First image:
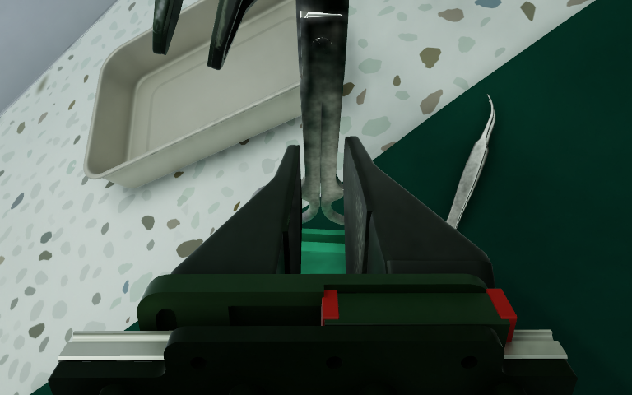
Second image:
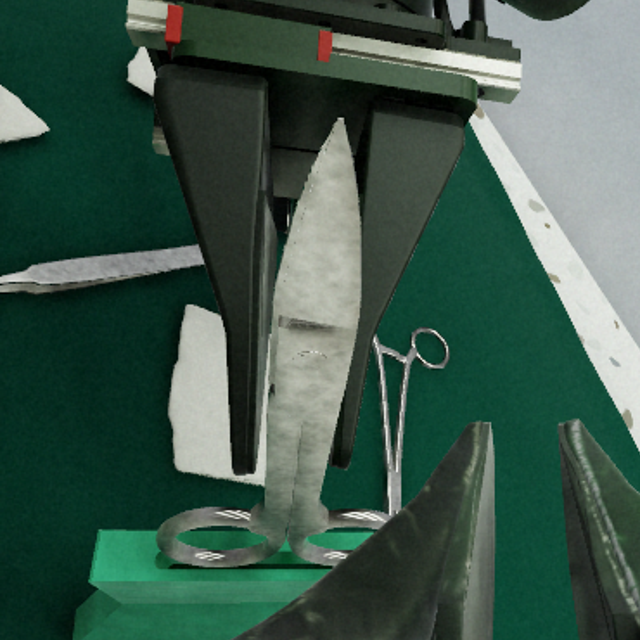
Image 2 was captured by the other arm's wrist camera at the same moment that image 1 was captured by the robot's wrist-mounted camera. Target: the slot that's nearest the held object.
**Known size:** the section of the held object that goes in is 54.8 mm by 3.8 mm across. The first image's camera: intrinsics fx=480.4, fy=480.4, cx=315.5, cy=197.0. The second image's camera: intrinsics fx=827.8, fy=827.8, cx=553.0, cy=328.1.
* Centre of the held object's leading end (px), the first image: (320,223)
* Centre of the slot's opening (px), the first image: (324,238)
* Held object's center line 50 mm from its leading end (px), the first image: (320,147)
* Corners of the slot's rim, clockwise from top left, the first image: (259,230), (389,237), (390,245), (258,239)
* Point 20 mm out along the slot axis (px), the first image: (328,206)
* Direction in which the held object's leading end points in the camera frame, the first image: [0.01, 0.55, 0.84]
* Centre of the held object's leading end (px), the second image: (283,561)
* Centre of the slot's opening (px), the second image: (275,560)
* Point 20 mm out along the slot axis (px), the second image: (271,544)
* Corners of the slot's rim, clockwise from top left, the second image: (156,550), (387,551), (387,569), (153,569)
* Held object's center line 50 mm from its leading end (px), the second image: (295,468)
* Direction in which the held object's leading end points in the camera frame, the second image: [-0.30, 0.58, 0.76]
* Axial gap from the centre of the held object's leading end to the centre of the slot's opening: 7.4 mm
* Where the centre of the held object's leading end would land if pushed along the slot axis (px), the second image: (284,566)
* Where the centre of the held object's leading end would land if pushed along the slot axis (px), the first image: (319,235)

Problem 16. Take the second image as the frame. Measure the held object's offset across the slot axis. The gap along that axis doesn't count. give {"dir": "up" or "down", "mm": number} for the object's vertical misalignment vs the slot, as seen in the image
{"dir": "down", "mm": 1.4}

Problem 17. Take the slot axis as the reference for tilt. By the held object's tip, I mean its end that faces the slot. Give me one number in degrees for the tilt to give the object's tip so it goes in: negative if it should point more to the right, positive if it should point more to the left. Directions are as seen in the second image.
-3°

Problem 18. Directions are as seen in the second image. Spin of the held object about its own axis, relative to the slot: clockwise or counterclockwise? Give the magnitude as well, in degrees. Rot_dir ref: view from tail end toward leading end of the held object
Counterclockwise, 1°

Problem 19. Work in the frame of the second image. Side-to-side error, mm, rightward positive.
2.4 mm

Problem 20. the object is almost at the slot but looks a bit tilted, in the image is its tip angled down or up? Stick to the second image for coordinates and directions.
its tip is angled down.

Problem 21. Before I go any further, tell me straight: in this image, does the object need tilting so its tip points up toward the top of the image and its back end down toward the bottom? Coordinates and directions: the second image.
Yes

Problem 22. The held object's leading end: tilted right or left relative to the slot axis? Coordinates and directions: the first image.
Right

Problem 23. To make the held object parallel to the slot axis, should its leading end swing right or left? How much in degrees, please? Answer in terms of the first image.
Left, 2°
